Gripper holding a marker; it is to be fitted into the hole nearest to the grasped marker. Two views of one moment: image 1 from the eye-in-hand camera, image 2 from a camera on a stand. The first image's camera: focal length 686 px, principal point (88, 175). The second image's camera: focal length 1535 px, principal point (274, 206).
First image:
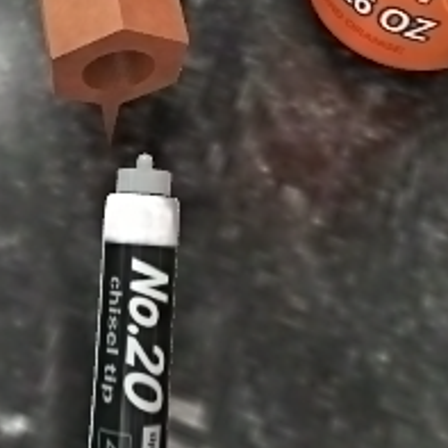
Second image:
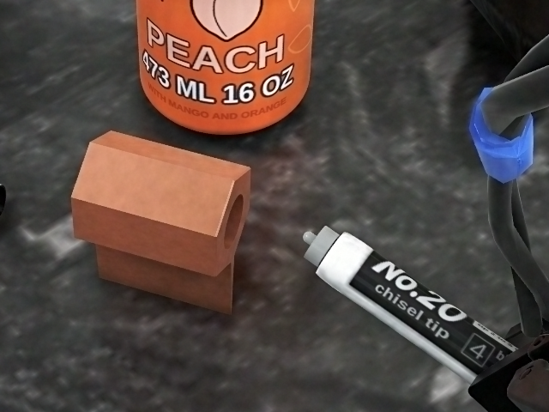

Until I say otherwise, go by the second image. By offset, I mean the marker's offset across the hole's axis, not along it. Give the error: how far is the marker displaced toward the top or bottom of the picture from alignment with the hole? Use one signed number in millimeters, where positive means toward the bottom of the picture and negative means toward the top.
-2.2 mm
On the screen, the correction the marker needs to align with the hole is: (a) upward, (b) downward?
(b) downward
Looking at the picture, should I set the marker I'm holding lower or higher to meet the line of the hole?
lower
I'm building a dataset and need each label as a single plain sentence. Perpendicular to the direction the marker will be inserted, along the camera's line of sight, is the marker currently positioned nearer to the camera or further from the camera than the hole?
It is positioned further from the camera.
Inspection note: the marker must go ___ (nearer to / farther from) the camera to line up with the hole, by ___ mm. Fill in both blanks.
Nearer to, 1.6 mm
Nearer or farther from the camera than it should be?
farther
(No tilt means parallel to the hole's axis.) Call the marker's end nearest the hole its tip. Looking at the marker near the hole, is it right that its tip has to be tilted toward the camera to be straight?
No
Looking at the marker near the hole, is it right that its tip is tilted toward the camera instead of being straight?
Yes
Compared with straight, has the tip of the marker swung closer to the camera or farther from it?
closer
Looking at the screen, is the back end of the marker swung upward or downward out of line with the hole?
downward
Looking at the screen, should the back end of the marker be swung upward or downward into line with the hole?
upward
